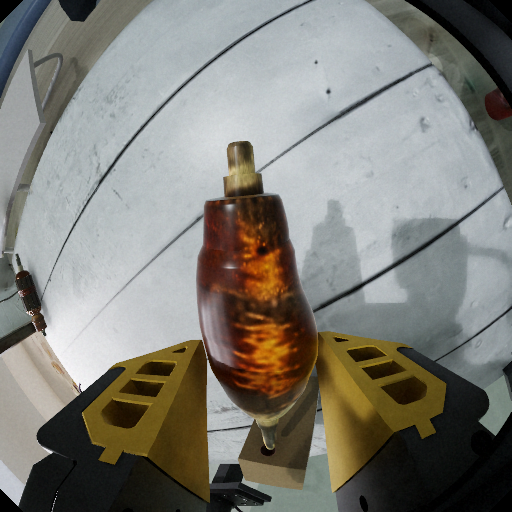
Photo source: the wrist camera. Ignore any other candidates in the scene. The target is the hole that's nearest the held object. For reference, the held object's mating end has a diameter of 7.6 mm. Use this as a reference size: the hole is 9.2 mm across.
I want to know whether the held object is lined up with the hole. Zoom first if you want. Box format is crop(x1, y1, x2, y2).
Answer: crop(210, 390, 310, 490)
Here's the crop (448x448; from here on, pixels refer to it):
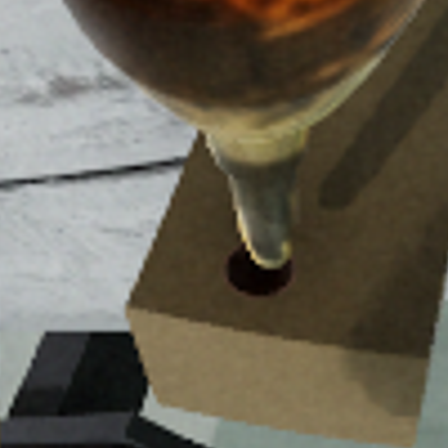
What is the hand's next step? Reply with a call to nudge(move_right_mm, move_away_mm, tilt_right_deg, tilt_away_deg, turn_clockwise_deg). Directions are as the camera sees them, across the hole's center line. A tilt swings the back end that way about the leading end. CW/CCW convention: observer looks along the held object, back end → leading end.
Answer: nudge(-1.9, 0.0, 1, 3, 0)
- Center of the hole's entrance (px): x=259, y=268
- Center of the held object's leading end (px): x=272, y=252
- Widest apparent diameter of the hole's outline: 68 px
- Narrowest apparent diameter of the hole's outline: 53 px
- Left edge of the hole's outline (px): x=225, y=271
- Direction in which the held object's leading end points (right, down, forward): [0.10, 0.95, 0.30]
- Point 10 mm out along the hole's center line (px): x=255, y=234
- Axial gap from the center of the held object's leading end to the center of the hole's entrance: 4.6 mm
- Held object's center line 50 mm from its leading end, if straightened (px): x=249, y=22
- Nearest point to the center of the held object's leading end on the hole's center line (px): x=257, y=253
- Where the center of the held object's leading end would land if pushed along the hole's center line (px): x=273, y=267
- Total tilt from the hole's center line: 3°
